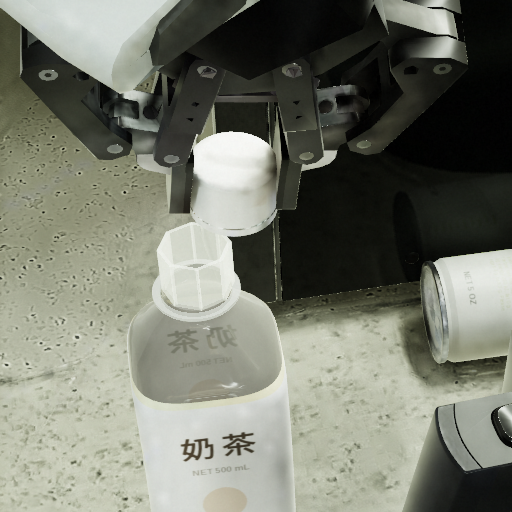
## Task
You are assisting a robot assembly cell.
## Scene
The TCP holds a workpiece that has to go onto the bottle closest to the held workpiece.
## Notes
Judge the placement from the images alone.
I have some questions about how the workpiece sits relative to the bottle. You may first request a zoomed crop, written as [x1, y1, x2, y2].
[150, 110, 390, 350]
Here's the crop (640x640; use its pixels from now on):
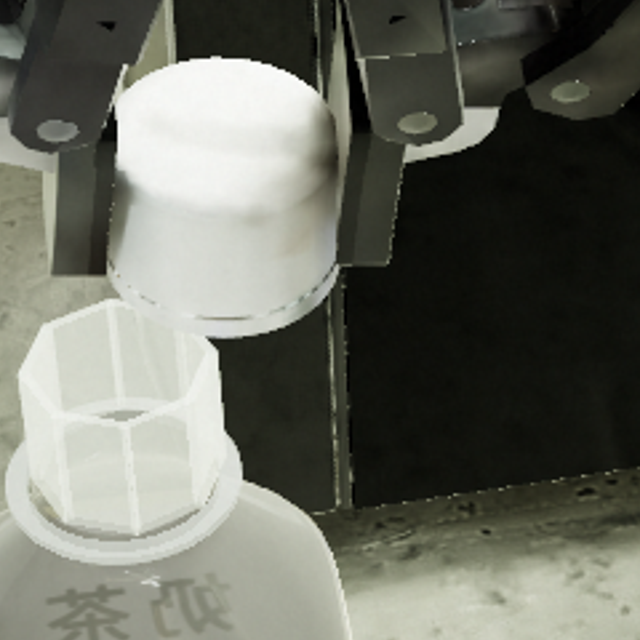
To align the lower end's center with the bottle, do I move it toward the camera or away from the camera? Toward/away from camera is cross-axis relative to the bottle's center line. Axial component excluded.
Toward
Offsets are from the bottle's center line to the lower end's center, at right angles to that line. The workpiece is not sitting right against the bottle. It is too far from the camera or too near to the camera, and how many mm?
Too far from the camera, by 9.4 mm.
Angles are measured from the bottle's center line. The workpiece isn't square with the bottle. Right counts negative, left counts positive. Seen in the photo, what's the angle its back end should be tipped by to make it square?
3°
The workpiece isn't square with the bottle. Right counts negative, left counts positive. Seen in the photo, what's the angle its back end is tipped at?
-3°
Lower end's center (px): (222, 257)
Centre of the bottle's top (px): (118, 362)
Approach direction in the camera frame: [0.05, 0.74, 0.67]
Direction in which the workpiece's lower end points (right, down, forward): [-0.01, 0.72, 0.70]
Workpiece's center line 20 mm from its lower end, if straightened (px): (213, 139)
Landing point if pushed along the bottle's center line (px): (225, 307)
